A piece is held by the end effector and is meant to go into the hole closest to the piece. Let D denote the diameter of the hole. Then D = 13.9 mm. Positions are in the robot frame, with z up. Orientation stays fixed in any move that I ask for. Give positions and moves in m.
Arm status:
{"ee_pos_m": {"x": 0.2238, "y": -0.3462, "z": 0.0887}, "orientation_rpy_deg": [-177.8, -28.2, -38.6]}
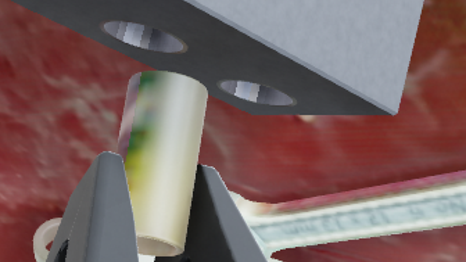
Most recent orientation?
[-177.8, -28.2, -38.6]
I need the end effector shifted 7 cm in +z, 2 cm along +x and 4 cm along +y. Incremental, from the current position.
{"x": 0.0200, "y": 0.0400, "z": 0.0700}
